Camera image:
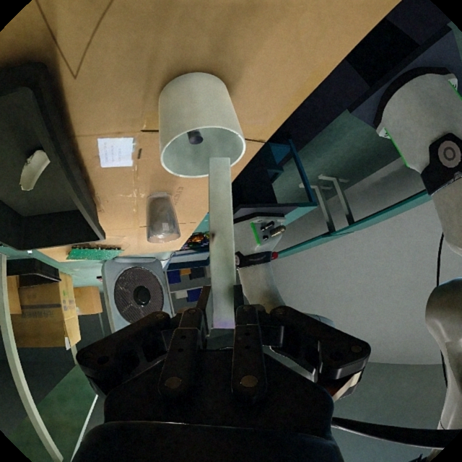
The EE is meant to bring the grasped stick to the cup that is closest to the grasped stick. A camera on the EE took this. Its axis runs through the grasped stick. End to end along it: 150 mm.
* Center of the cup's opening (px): (203, 156)
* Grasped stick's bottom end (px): (219, 158)
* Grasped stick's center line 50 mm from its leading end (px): (219, 207)
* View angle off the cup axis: 55°
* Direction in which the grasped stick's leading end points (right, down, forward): [-0.04, -0.97, 0.24]
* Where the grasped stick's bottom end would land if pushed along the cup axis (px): (218, 153)
